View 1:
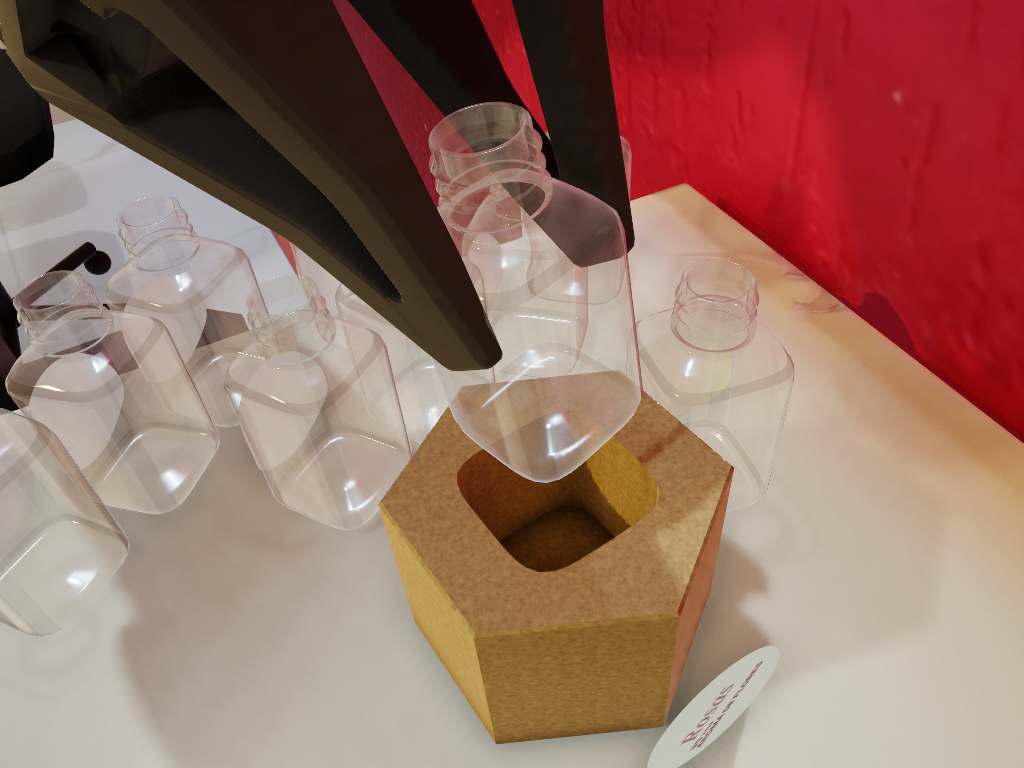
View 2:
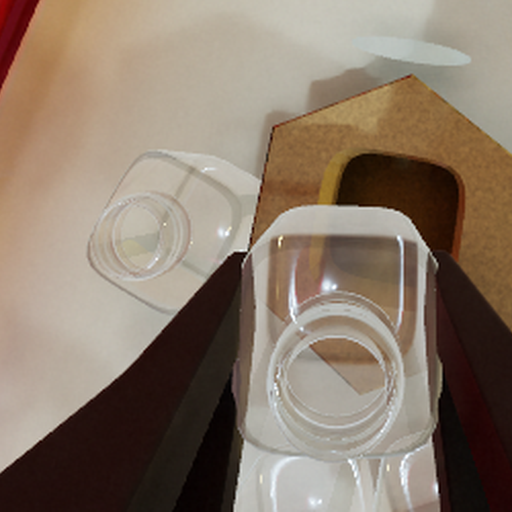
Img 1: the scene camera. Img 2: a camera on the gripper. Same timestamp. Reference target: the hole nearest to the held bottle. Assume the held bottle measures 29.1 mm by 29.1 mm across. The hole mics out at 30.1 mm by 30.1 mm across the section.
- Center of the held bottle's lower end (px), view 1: (549, 413)
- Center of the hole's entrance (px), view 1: (556, 483)
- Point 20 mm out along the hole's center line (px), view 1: (552, 407)
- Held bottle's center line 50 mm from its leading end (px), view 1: (493, 185)
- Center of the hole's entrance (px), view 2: (387, 227)
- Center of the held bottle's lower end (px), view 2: (342, 280)
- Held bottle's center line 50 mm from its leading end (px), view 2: (336, 366)
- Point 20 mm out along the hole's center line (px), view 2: (381, 234)
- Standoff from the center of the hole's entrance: 4.6 mm
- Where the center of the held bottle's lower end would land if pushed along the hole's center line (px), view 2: (345, 277)
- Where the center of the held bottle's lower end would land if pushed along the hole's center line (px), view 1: (550, 430)
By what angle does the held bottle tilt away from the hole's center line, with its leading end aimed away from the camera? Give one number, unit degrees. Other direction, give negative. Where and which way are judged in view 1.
1.4
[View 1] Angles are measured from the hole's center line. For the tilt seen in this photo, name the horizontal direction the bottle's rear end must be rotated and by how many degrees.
Right, 7.0°
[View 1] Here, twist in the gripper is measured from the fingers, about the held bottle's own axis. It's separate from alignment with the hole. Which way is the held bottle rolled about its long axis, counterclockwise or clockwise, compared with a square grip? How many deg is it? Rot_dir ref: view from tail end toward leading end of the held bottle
Clockwise, 1.4°
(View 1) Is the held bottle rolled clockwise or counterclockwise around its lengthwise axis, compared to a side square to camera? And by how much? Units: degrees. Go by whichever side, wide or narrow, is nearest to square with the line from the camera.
Counterclockwise, 34.4°
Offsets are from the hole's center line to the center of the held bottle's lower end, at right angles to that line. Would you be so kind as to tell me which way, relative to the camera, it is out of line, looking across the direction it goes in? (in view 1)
Away from the camera
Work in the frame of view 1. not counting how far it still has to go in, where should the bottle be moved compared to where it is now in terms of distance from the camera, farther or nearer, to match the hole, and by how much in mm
nearer, 13.0 mm
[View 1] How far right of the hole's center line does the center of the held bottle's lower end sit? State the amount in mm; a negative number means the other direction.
-0.6
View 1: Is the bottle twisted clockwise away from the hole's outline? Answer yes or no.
No
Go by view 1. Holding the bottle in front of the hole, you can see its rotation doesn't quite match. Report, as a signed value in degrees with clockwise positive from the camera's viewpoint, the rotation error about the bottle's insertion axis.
-8.4 degrees
